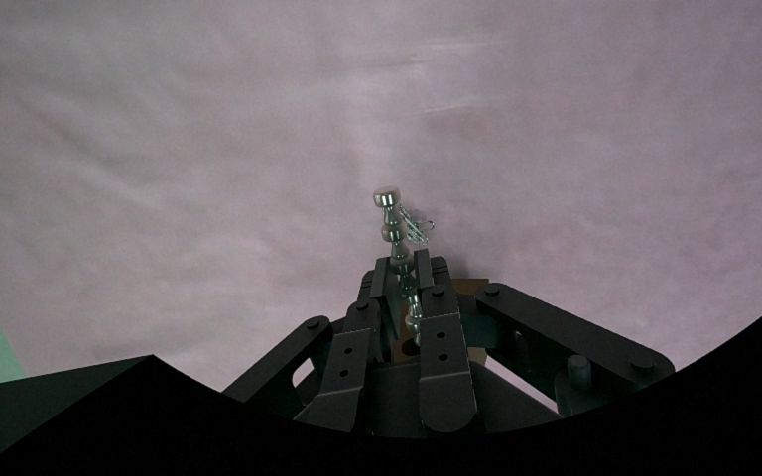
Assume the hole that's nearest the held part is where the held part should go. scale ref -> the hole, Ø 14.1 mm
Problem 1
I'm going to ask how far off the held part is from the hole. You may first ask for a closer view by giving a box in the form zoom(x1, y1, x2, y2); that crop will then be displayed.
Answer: zoom(370, 280, 470, 380)
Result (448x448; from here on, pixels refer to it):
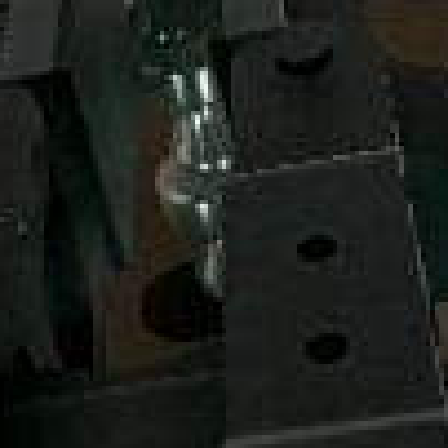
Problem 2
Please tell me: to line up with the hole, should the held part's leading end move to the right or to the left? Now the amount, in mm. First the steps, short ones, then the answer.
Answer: Leading end at (239, 280), hole at (197, 298)
Gap along the axis ≈ 2.8 mm
Pushed straight in, it lands at (244, 299)
Its miss has a component of 45.6 px to the right
Scale that way ≈ 8.72 px/mm
Offset = 45.6 / 8.72 = 5.2 mm
So: Left, 5.2 mm
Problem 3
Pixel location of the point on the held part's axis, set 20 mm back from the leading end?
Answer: (199, 135)
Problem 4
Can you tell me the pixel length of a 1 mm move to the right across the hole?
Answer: 8.7
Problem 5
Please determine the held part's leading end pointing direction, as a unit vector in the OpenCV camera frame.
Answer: [0.26, 0.89, 0.37]
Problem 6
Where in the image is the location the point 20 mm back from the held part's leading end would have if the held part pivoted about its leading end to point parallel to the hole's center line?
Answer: (199, 136)
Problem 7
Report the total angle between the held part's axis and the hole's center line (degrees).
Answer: 1°
